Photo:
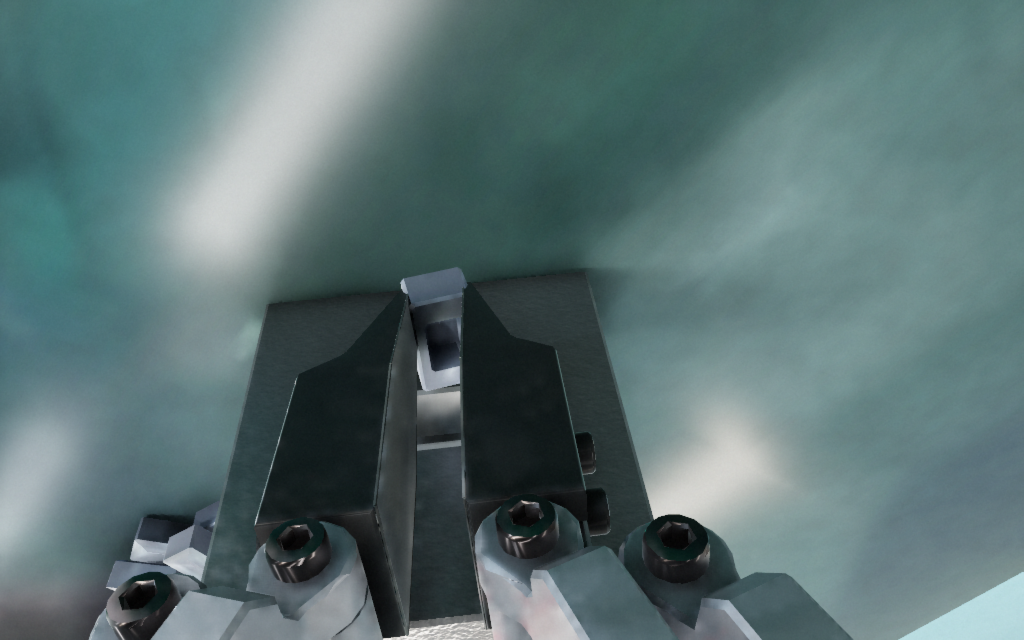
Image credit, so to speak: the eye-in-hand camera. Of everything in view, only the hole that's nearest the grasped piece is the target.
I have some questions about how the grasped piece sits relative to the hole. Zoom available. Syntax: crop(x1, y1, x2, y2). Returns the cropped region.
crop(310, 250, 600, 540)
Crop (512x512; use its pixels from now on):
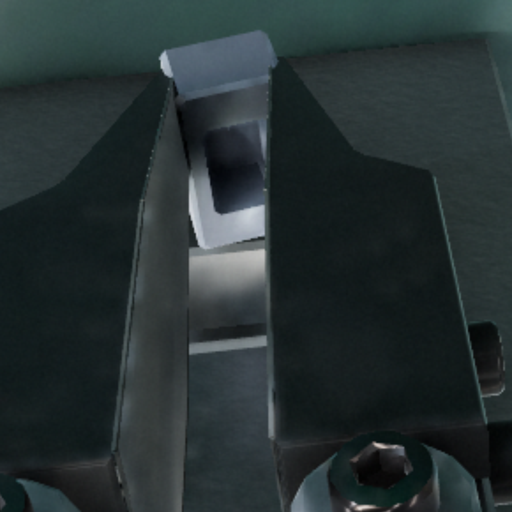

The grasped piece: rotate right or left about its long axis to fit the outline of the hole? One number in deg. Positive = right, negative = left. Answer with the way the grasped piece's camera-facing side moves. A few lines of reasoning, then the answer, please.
Across its leading end, its midline runs from [194, 228] to [293, 205]
Matched to the hole, that would run from [193, 222] to [295, 211]
So it's rolled about 11° right
Answer: -11

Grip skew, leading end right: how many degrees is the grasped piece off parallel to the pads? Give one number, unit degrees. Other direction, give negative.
-1

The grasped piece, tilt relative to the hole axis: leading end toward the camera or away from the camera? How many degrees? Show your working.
If it were straight, the grasped piece would be seen about 46° from end-on
It's seen about 47° from end-on
Its back end leans 47 - 46 = 1° away from the camera, so its leading end points toward the camera
Answer: toward, 1 degree

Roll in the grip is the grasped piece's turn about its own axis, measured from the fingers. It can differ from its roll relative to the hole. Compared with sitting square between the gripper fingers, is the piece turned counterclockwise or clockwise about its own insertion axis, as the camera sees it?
Counterclockwise

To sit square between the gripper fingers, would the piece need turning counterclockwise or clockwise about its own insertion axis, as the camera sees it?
Clockwise

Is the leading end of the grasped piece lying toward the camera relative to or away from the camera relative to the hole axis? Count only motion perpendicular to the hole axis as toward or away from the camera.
away

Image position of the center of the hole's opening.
[234, 294]

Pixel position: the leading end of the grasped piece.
[244, 217]

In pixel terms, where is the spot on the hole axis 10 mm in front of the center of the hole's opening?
[222, 226]

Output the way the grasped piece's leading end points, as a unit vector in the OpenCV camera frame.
[0.06, 0.77, 0.63]

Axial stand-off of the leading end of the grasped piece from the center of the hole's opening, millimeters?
9.3 mm

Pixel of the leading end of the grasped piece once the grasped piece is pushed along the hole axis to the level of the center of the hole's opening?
[254, 279]
